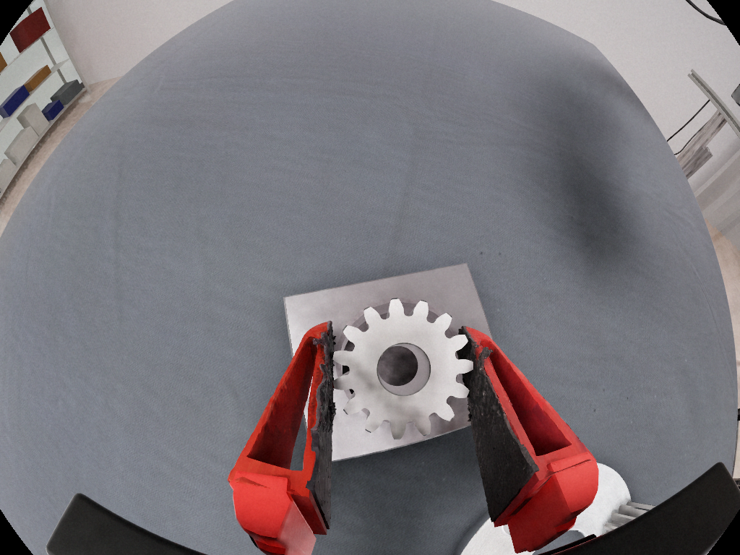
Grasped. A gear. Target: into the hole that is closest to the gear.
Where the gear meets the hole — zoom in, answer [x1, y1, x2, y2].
[230, 250, 460, 480]
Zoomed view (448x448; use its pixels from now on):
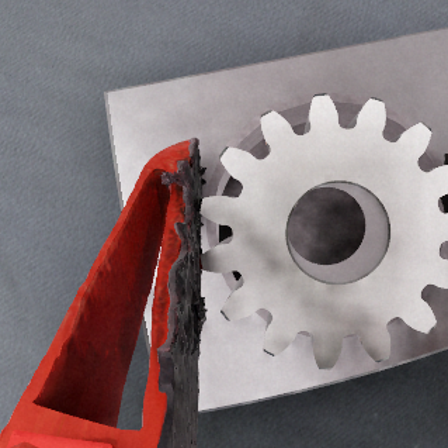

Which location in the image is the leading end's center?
(326, 226)

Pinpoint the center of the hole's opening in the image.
(334, 212)

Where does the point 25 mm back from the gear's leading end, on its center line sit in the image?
(338, 232)

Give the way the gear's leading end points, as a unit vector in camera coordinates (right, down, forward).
[0.02, 0.25, 0.97]

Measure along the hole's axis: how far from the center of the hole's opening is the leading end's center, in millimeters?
Unclear when looking along the axis: probably 2 to 15 mm. A look from the side would help.

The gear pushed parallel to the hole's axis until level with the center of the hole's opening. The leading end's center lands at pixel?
(323, 228)

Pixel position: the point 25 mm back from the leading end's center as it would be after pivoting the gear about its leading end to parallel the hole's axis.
(351, 206)

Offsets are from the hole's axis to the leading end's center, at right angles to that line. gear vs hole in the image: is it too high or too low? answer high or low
low

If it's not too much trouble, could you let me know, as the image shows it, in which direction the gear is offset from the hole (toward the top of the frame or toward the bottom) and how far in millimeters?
Toward the bottom of the frame, 3 mm

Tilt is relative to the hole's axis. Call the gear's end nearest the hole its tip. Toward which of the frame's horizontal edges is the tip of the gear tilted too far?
Toward the top edge

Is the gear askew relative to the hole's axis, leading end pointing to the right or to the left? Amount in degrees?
right, 5 degrees

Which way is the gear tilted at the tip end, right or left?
Right
